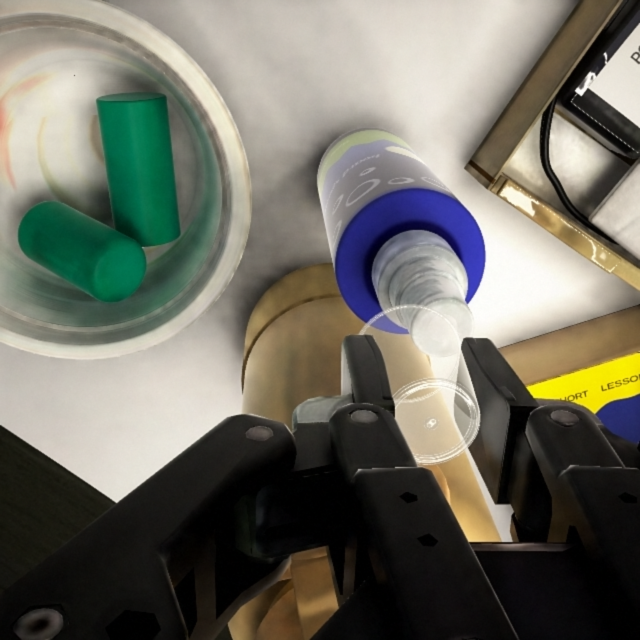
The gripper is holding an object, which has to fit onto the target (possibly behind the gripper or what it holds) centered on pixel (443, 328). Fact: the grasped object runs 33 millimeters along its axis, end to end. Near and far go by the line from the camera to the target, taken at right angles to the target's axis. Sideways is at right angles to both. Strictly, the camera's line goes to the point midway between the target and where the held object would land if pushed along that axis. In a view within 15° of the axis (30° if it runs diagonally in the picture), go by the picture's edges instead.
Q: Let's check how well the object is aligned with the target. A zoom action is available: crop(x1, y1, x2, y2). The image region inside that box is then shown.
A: crop(240, 230, 510, 500)
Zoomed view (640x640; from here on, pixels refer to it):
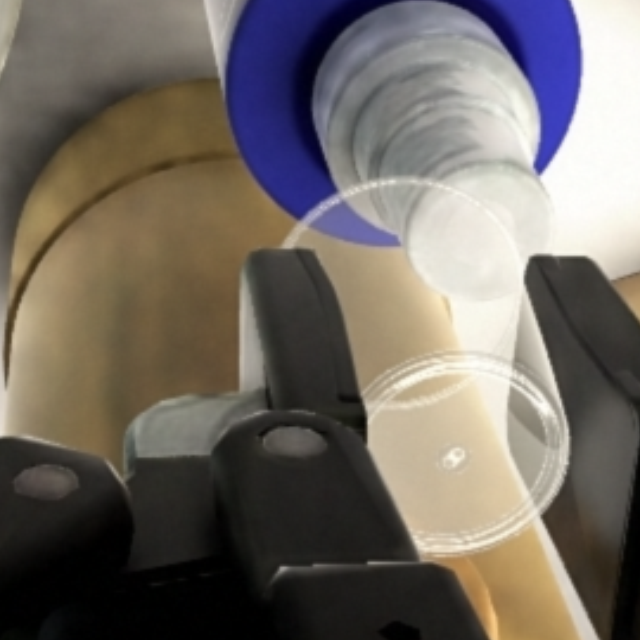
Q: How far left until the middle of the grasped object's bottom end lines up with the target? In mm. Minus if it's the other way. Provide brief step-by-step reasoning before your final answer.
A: Leading end at (395, 294), target at (481, 234)
Gap along the axis ≈ 12.2 mm
Pushed straight on, it lands at (378, 247)
Its miss has a component of 99.5 px left
Scale that way ≈ 8.95 px/mm
Offset = 99.5 / 8.95 = 11.1 mm
Answer: -11.1
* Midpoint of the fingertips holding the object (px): (414, 340)
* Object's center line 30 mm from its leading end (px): (447, 441)
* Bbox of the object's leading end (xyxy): [266, 174, 523, 407]
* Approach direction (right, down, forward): [-0.05, -0.40, 0.92]
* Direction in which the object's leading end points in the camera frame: [-0.05, -0.40, 0.92]
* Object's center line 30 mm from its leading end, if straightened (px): (447, 440)
